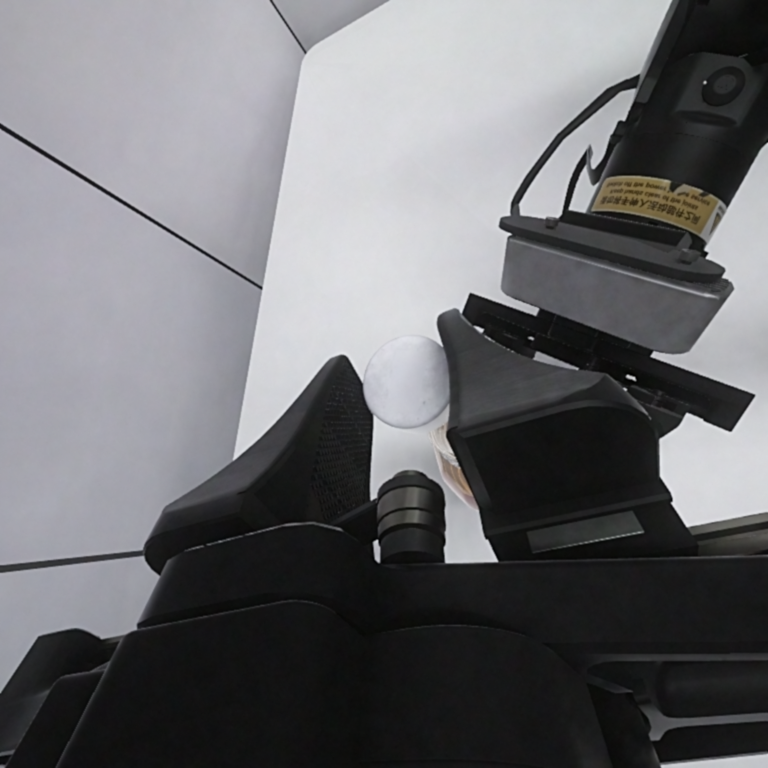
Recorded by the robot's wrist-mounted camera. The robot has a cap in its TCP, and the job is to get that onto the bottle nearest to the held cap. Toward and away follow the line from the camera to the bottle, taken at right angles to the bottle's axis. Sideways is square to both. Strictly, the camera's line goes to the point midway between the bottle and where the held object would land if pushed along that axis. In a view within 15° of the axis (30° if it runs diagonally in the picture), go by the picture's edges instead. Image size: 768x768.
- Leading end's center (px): [417, 388]
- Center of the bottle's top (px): [461, 422]
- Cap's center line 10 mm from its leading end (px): [408, 381]
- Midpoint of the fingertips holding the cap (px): [401, 357]
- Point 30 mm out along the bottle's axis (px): [425, 402]
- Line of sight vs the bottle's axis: 20°
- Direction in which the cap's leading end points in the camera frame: [0.37, 0.24, 0.90]
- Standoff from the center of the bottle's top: 6.7 mm
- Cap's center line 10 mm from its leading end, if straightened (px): [405, 381]
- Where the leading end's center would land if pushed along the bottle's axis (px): [425, 393]
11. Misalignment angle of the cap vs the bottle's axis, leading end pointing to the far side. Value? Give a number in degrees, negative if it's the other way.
7
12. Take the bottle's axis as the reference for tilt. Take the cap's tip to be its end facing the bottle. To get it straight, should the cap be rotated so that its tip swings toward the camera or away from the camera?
Toward the camera
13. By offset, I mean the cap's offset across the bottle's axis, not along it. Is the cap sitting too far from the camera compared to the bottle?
Yes
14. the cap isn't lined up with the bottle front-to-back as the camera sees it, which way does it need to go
forward, toward the camera
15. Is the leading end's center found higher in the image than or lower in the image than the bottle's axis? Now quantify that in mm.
Higher, 2.3 mm
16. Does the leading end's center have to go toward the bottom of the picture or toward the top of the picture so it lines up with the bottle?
Down
